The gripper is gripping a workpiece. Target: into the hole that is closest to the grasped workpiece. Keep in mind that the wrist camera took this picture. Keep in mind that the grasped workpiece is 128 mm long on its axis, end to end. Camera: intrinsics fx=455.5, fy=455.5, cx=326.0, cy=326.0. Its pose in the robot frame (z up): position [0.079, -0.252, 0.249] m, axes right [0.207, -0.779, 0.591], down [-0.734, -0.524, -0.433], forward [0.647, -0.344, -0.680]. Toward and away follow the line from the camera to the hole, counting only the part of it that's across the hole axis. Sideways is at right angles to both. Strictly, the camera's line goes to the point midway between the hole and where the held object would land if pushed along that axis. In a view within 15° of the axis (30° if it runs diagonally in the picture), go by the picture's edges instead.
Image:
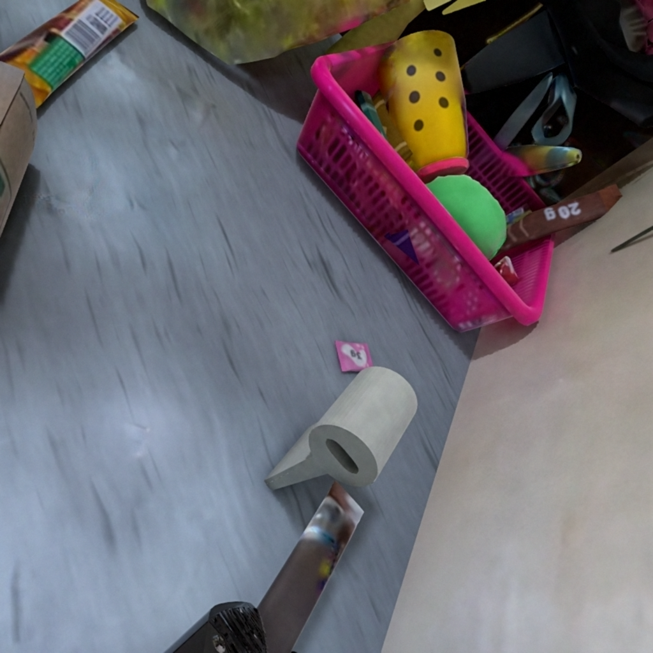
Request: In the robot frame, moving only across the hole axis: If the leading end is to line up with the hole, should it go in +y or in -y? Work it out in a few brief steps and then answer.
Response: Move right ≈ -13.9 mm, along [-0.37, -0.84, 0.39]
Move away from the camera ≈ -18.3 mm, along [-0.16, -0.36, -0.92]
y: -13.9 × -0.84 + -18.3 × -0.36 = 18.3 mm
Final answer: +y

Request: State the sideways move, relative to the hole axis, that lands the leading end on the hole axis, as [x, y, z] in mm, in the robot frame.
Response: [7.9, 18.3, 11.5]

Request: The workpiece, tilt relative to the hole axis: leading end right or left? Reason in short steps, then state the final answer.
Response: Leading end at (349, 495)
50 mm back along its center line: (298, 585)
If it were straight, that would be at (295, 582)
The difference has a component of 4.3 px right
At about 2.45 px/mm, that's 4.3 / 2.45 = 1.8 mm
Its back end leans asin(1.8 / 50) = 2° that way, so its leading end points left
Final answer: Left

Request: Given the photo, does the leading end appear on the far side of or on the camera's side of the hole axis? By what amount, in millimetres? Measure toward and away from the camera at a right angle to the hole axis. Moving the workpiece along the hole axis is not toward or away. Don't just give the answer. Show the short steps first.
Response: Leading end at (349, 495), hole at (341, 456)
Gap along the axis ≈ 3.2 mm
Pushed straight in, it lands at (352, 491)
Its miss has a component of 21.7 px away from the camera
Scale that way ≈ 1.18 px/mm
Offset = 21.7 / 1.18 = 18.4 mm
Final answer: Far side, 18.4 mm

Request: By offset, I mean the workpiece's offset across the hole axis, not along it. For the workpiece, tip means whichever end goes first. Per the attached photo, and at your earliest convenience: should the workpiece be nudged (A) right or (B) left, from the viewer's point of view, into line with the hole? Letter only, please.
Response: B

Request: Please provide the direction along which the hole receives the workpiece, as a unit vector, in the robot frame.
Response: [0.92, -0.40, 0.00]

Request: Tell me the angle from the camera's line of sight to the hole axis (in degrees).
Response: 54°

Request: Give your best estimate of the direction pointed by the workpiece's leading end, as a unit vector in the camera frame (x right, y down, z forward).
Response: [0.47, -0.48, 0.74]
